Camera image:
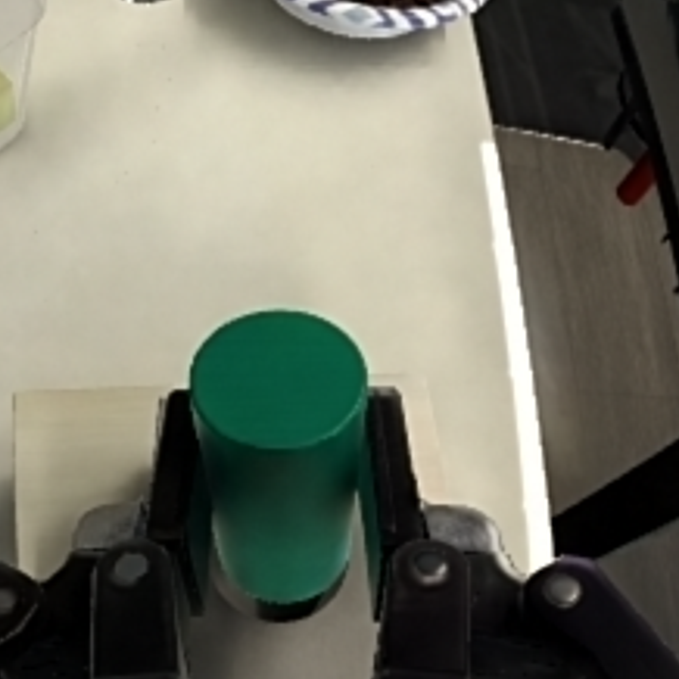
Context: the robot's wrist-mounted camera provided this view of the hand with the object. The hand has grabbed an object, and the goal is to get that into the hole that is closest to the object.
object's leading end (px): (283, 543)
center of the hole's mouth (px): (278, 551)
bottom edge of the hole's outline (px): (277, 622)
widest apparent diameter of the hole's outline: 145 px
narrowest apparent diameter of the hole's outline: 137 px
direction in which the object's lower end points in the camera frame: [-0.01, 0.65, 0.76]
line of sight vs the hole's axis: 15.4 degrees
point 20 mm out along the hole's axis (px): (293, 531)
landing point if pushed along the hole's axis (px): (278, 551)
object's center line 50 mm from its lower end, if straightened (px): (334, 476)

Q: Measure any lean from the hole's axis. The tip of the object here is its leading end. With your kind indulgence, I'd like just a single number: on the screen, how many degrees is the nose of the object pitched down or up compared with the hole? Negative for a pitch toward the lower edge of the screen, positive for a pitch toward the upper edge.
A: -13.2°

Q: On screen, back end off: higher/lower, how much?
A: Higher, 13.2°

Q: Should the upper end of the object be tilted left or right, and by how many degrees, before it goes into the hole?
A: Right, 10.4 degrees
